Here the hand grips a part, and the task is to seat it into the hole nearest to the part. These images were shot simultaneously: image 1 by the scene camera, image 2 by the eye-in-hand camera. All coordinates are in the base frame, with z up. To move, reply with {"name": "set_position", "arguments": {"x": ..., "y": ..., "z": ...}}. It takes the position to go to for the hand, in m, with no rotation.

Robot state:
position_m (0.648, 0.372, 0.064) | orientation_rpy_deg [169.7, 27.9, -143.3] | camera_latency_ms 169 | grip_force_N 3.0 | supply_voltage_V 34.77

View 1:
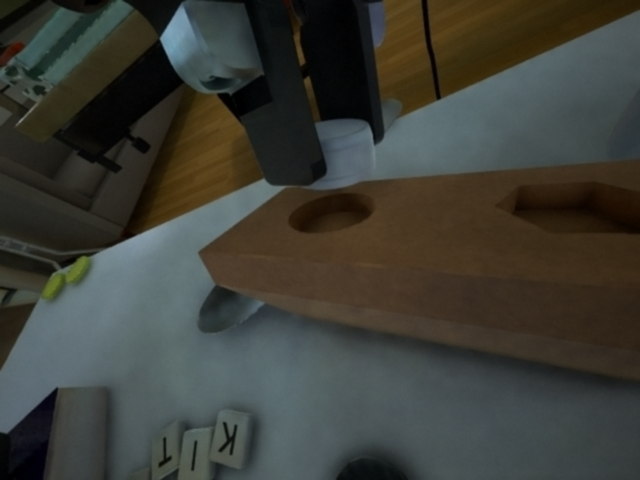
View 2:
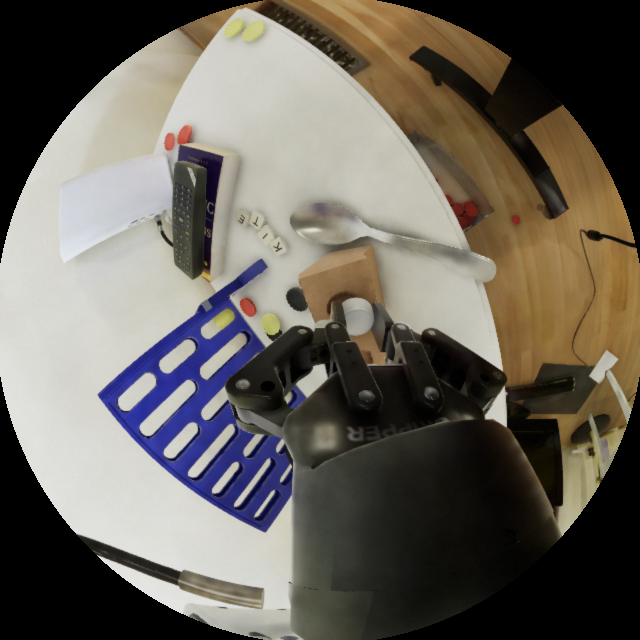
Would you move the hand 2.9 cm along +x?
{"name": "set_position", "arguments": {"x": 0.677, "y": 0.372, "z": 0.064}}
